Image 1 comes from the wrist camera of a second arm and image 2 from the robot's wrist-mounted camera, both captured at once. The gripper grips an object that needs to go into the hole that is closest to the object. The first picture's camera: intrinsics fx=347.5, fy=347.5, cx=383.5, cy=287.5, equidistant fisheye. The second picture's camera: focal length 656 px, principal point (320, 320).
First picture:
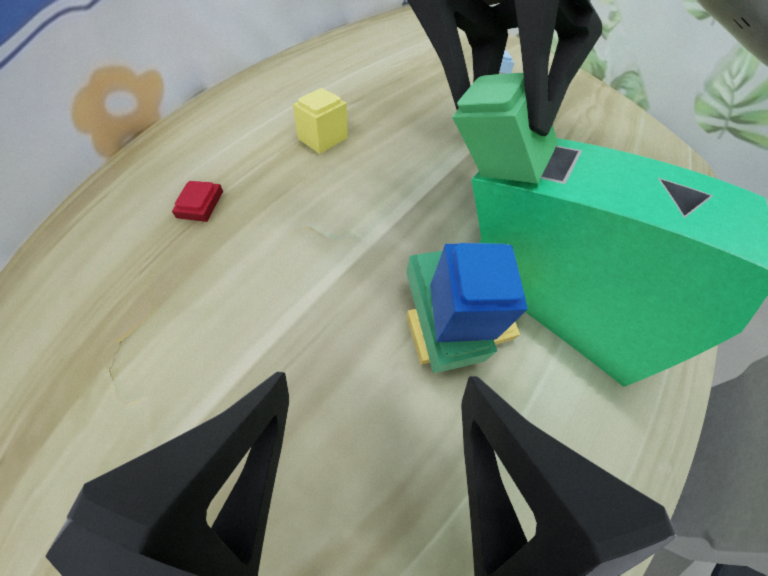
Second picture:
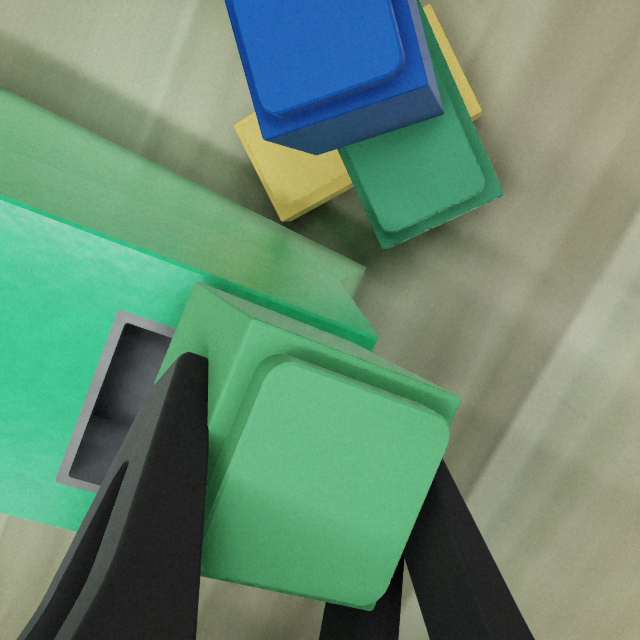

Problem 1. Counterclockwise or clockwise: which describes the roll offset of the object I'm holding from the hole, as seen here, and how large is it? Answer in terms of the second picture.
Clockwise, 2.2°.

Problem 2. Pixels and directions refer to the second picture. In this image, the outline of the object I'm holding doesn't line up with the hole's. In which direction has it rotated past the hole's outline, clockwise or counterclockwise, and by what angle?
Clockwise, 2.2°.

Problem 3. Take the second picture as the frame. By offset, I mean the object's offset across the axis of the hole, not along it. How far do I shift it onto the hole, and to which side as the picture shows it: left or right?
11.3 mm to the left

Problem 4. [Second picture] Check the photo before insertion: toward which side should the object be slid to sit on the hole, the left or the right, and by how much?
The left, 11.3 mm

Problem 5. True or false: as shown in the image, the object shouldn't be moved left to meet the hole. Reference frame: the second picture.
False

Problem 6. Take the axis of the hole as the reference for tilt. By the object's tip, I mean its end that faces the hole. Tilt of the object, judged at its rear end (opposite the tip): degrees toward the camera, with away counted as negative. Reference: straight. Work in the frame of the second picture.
8.6°

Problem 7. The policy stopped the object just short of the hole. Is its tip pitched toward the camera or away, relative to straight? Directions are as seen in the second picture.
Its tip is pitched away from the camera.

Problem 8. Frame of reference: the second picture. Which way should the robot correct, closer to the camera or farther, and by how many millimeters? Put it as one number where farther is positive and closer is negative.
+9.2 mm

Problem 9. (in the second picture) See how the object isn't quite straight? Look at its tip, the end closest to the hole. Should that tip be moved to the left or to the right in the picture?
Right
